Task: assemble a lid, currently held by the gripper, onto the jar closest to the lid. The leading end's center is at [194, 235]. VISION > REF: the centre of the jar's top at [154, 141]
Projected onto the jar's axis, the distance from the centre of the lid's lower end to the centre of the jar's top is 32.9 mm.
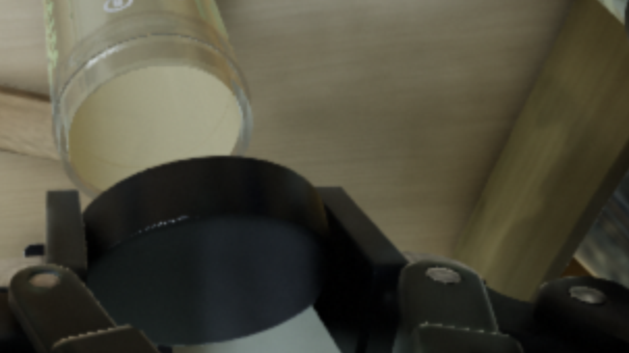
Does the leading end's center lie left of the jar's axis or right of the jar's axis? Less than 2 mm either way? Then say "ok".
Right
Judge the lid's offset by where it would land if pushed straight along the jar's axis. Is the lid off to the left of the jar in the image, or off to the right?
It's off to the right.
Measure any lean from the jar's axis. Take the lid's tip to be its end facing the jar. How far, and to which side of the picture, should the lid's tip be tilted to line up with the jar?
3° to the left
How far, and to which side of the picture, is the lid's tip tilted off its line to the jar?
3° to the right
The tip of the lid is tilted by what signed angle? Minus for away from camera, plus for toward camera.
+10°
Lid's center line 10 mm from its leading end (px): [201, 277]
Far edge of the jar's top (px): [171, 208]
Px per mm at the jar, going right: 4.3
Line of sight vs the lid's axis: 56°
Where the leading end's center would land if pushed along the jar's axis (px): [169, 136]
